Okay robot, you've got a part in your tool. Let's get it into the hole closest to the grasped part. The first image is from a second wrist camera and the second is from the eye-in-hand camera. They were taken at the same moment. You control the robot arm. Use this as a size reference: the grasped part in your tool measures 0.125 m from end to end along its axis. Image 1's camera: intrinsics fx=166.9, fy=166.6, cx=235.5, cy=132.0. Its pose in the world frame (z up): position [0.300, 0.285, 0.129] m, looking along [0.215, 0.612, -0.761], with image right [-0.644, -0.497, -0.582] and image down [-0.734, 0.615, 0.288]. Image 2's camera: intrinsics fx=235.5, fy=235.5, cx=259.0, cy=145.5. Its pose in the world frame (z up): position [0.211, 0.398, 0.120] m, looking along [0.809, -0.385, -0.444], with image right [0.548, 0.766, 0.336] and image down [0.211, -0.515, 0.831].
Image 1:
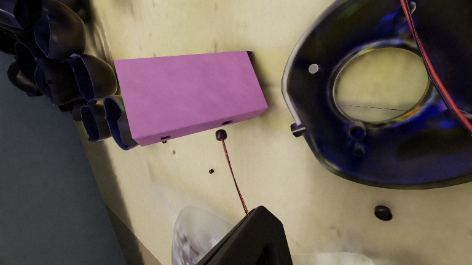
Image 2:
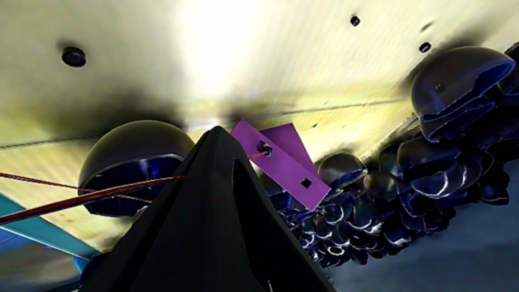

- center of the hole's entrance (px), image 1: [227, 122]
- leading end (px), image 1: [220, 131]
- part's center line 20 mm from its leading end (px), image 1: [230, 164]
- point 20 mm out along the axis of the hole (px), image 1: [238, 155]
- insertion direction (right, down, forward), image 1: [-0.32, -0.93, 0.16]
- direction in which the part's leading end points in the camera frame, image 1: [-0.31, -0.86, 0.40]
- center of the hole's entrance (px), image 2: [261, 147]
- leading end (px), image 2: [268, 150]
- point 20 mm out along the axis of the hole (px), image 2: [254, 139]
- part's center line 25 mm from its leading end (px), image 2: [255, 153]
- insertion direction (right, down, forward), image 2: [0.20, 0.19, 0.96]
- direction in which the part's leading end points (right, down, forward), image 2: [0.28, -0.05, 0.96]
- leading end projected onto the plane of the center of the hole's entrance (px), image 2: [269, 151]
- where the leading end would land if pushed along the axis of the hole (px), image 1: [218, 125]
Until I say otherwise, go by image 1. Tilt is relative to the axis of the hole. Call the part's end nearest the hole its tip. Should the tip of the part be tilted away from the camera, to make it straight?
No
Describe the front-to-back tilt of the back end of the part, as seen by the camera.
Leaning toward the camera
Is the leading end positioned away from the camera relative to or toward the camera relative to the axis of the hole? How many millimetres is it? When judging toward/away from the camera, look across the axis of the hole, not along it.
toward, 0.8 mm
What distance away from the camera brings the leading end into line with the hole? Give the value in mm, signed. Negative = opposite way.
0.8
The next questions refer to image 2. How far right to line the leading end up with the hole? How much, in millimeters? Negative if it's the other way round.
-4.9
